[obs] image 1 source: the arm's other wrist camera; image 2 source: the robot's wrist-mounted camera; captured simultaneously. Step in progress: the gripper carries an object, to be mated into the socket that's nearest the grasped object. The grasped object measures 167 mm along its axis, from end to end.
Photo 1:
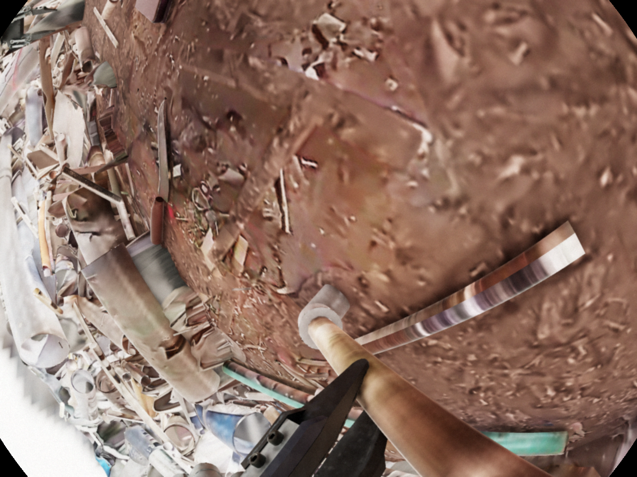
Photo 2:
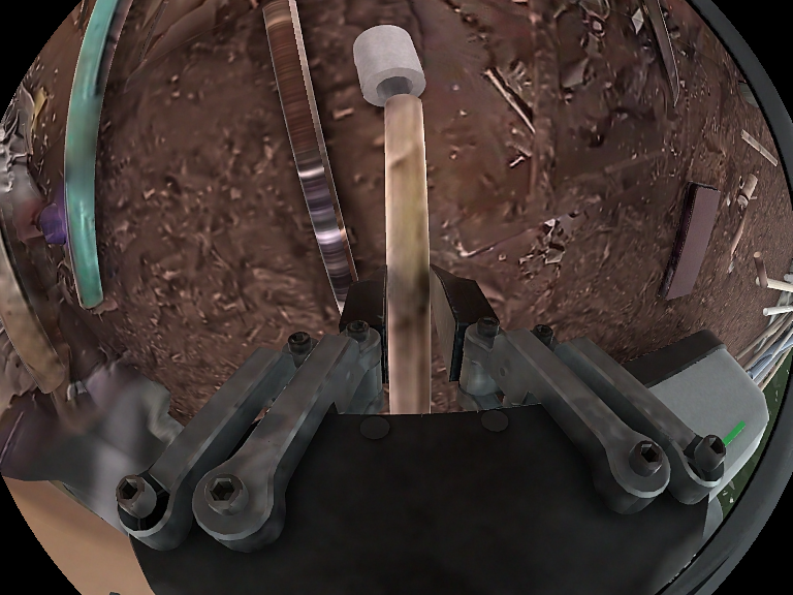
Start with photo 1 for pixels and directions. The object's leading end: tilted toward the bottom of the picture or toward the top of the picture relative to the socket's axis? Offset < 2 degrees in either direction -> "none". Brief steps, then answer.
Leading end at (320, 328)
50 mm back along its center line: (344, 353)
If it were straight, that would be at (330, 345)
The difference has a component of 9.4 px toward the bottom of the picture
At about 1.83 px/mm, that's 9.4 / 1.83 = 5.1 mm
Its rear end leans asin(5.1 / 50) = 6° that way, so its leading end points toward the top of the picture
=> up
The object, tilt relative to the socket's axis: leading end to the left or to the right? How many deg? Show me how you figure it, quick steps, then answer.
Leading end at (320, 328)
50 mm back along its center line: (344, 353)
If it were straight, that would be at (330, 345)
The difference has a component of 13.5 px to the right
At about 1.93 px/mm, that's 13.5 / 1.93 = 7.0 mm
Its rear end leans asin(7.0 / 50) = 8° that way, so its leading end points to the left
=> left, 8 degrees
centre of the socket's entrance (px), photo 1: (321, 328)
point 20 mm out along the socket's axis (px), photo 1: (324, 333)
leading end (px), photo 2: (403, 104)
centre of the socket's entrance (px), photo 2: (394, 88)
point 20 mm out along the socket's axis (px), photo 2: (402, 118)
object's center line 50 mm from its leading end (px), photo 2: (406, 196)
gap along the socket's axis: 11.3 mm
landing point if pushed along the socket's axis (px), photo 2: (399, 88)
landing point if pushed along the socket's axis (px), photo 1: (319, 326)
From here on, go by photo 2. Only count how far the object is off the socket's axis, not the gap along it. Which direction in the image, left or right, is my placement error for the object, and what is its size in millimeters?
Right, 2.2 mm
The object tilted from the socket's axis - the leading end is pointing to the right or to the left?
right
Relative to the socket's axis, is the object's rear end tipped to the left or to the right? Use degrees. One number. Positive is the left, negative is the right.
10
